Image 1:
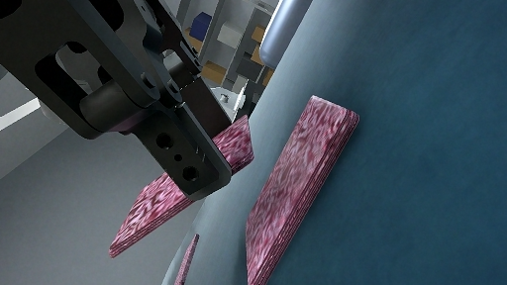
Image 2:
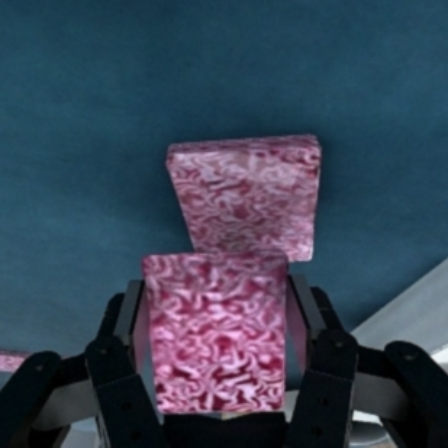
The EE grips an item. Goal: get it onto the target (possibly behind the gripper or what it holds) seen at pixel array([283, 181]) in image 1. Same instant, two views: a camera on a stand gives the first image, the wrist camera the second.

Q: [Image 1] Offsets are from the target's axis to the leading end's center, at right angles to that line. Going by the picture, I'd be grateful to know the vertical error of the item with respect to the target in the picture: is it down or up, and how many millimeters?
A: Down, 20.1 mm
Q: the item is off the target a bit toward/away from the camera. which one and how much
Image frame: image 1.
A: away, 24.4 mm
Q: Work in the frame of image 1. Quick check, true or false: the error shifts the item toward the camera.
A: False
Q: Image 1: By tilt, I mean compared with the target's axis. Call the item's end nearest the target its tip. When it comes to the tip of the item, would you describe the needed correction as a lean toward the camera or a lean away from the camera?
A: Toward
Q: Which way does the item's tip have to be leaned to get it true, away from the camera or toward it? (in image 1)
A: Toward
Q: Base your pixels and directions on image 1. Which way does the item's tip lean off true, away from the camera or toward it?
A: Away
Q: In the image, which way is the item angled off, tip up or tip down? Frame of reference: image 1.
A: Tip down
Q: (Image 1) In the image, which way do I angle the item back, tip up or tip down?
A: Tip up
